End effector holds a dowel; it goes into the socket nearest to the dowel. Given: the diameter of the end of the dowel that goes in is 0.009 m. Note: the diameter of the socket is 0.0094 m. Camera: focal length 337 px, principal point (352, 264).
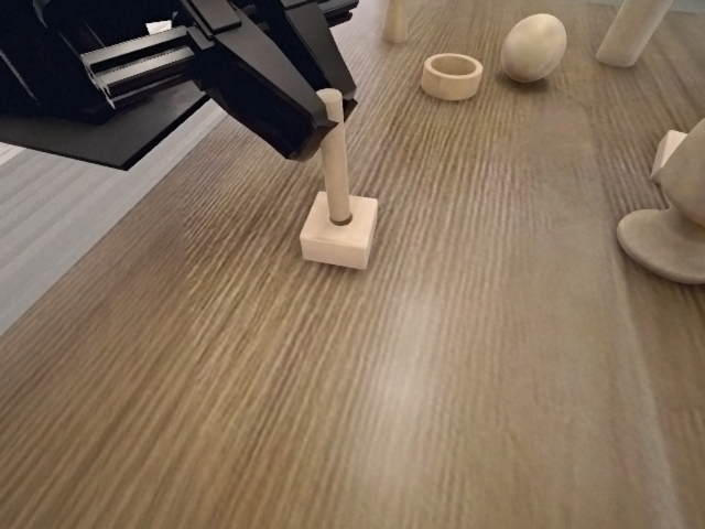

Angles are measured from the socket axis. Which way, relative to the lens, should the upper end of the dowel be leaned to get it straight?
Toward the lens

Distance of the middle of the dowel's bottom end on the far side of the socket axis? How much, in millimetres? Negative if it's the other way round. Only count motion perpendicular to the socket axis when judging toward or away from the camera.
-0.7

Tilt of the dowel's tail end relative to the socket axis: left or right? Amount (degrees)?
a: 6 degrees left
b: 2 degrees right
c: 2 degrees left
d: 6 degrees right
c

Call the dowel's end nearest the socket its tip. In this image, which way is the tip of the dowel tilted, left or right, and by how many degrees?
Right, 2 degrees
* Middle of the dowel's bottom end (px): (340, 214)
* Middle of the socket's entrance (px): (341, 216)
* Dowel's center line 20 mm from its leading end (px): (336, 174)
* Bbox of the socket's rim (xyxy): [329, 208, 352, 225]
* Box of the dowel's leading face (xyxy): [329, 207, 350, 221]
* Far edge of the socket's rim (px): (340, 208)
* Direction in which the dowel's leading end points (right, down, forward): [0.04, 0.65, 0.76]
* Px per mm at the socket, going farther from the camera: 1.6
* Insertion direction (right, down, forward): [0.00, 0.61, 0.80]
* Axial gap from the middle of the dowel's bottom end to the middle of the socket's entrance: 2.1 mm
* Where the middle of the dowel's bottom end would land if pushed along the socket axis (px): (340, 217)
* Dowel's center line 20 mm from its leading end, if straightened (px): (338, 176)
